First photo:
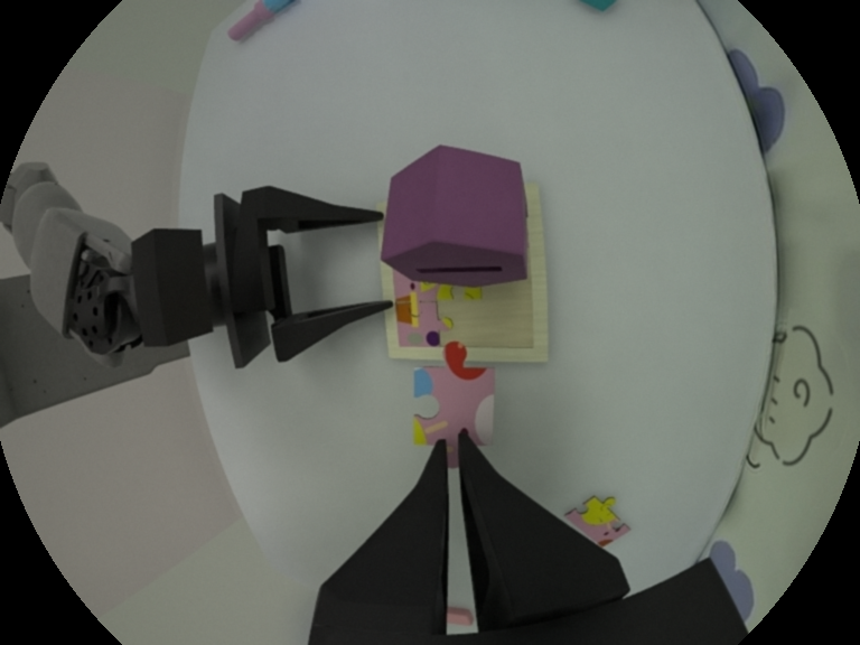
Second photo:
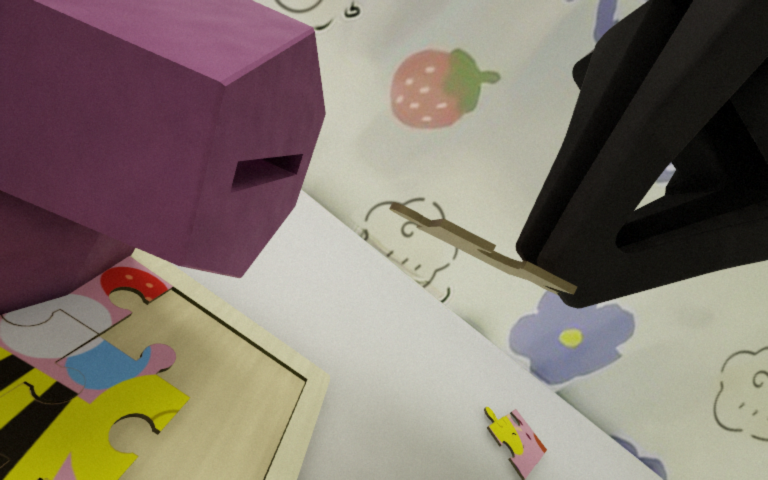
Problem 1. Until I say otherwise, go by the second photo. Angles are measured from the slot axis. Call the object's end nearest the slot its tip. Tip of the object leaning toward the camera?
Yes
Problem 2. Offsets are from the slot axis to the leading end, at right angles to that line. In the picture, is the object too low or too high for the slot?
It's too high in the picture.
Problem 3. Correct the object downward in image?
Yes
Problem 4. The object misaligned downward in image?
No
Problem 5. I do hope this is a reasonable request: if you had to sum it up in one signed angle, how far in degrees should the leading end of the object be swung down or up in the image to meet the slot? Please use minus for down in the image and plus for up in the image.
-3°
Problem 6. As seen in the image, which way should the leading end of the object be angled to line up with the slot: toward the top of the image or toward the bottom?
bottom
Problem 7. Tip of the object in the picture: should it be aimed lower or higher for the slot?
lower
